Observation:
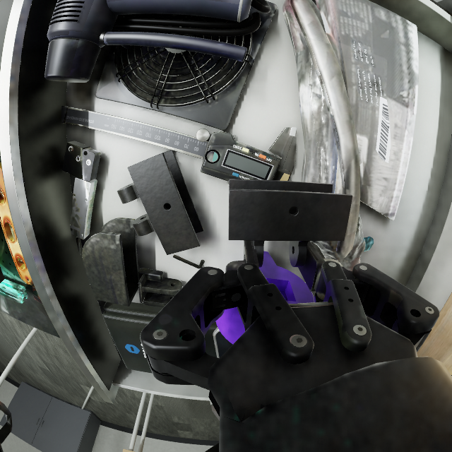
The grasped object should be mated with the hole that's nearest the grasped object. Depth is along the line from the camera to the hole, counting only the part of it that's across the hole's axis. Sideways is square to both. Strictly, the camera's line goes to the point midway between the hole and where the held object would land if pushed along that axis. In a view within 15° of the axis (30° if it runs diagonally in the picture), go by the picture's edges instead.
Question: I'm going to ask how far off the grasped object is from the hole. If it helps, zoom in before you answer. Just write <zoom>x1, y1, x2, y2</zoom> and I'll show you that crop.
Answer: <zoom>140, 130, 340, 330</zoom>
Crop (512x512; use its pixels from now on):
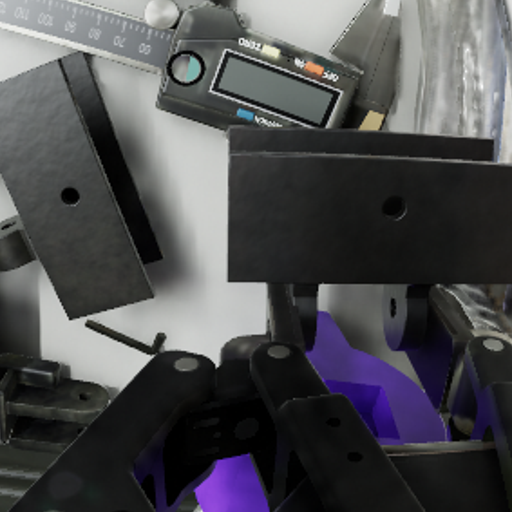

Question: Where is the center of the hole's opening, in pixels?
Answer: [333, 405]

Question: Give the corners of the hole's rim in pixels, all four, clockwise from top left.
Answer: [270, 371], [382, 386], [400, 439], [275, 426]

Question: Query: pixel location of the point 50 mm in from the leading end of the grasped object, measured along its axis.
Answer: [367, 172]

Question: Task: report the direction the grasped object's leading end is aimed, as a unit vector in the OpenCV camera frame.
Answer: [-0.02, 0.93, 0.38]

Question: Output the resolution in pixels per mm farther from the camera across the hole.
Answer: 1.9

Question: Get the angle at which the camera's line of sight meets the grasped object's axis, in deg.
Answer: 59 deg

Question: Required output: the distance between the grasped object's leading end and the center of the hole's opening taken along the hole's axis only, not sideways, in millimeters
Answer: 21.2 mm

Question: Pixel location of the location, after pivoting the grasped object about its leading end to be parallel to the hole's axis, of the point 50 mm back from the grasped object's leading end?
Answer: [400, 178]

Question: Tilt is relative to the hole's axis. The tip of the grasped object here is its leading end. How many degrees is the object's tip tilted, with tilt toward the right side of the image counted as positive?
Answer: 10°

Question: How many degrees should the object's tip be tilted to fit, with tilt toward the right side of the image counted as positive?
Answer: -10°

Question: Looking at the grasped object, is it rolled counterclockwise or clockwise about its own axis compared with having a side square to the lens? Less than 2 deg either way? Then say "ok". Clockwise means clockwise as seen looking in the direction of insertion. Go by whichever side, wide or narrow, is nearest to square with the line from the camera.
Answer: Counterclockwise
